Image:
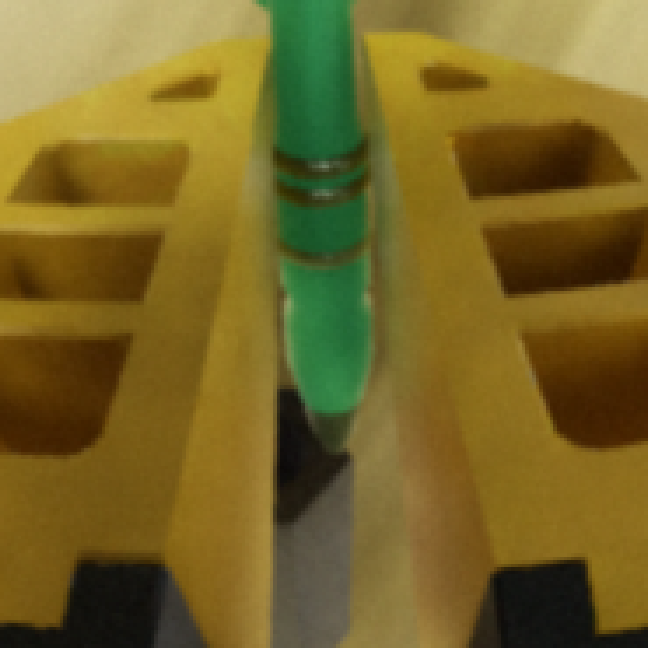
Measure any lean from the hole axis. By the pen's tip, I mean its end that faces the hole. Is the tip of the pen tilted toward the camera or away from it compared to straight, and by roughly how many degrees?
Toward the camera, 10°
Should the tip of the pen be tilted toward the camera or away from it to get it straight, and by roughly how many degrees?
Away from the camera, 10°
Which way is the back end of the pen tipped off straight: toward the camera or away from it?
The back end is tipped away from the camera.
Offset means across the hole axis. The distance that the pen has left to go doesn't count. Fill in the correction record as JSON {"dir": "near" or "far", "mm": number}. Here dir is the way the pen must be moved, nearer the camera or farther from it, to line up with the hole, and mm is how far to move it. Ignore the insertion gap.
{"dir": "far", "mm": 2.6}
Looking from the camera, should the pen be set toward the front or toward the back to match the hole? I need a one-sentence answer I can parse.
It should be set toward the back.
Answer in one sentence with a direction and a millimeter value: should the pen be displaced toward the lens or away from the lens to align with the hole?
It should be displaced 2.6 mm away from the lens.
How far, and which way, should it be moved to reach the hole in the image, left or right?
9.1 mm left
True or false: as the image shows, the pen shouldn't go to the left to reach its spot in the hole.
False
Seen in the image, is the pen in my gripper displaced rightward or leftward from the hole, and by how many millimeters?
Rightward, 9.1 mm
